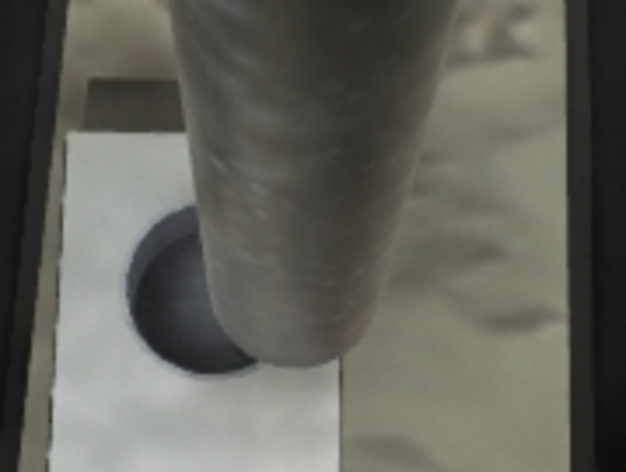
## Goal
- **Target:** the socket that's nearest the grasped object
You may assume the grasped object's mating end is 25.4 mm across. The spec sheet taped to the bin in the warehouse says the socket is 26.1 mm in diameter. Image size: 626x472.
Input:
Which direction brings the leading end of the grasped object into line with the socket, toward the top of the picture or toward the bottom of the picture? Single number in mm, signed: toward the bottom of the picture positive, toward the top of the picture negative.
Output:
-1.8
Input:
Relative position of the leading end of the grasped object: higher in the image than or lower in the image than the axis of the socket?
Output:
Lower
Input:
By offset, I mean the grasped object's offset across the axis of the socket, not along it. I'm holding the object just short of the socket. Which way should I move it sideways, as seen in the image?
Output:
Left.
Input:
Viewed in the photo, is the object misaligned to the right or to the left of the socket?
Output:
Right
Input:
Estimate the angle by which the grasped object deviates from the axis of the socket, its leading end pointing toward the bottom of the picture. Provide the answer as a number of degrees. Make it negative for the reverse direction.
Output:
-1
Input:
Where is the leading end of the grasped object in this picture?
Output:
[295, 280]
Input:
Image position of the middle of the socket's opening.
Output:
[212, 287]
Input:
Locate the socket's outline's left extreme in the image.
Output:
[126, 287]
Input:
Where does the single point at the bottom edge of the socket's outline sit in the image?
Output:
[212, 375]
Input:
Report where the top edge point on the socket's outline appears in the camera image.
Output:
[212, 201]
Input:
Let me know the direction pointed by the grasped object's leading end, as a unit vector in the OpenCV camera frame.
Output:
[0.02, 0.36, 0.93]
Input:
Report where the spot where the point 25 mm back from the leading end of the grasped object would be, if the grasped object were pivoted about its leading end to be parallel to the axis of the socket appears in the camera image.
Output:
[297, 244]
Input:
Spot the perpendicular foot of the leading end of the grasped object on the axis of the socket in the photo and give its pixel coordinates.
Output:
[210, 268]
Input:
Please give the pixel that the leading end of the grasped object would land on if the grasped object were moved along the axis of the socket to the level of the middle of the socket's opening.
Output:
[294, 298]
